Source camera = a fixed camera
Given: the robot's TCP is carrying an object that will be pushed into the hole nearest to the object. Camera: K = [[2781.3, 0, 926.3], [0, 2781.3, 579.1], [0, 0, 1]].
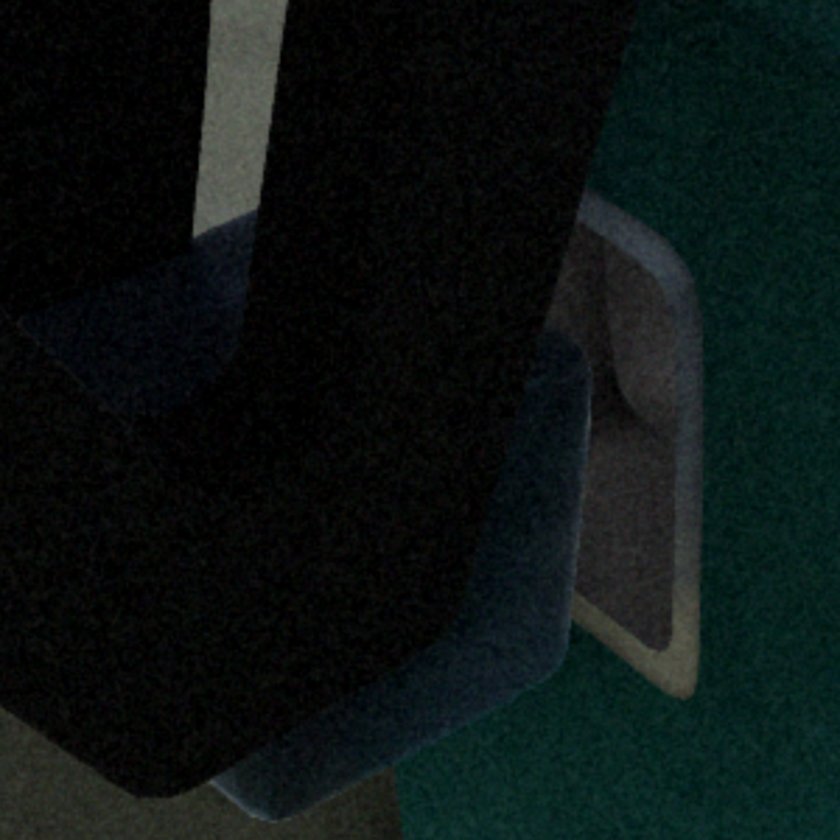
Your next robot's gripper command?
Swing the object's tail end 4° up in the image and 7° farther from the camera, pivoting on its leading end. Twist it 3° counterclockwise, as seen from its tail end. Then slide it straight in.
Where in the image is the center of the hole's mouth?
(536, 387)
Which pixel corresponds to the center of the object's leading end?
(465, 420)
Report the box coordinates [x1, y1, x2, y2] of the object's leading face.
[322, 163, 611, 673]
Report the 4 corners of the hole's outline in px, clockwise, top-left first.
(388, 91), (672, 283), (684, 683), (425, 472)
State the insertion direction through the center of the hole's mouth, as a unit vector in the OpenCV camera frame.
[0.76, -0.37, 0.54]
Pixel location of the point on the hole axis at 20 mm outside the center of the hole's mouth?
(127, 553)
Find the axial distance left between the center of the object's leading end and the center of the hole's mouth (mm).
3.5 mm
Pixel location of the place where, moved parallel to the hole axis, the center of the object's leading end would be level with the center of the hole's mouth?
(532, 393)
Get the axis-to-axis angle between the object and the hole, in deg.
8°
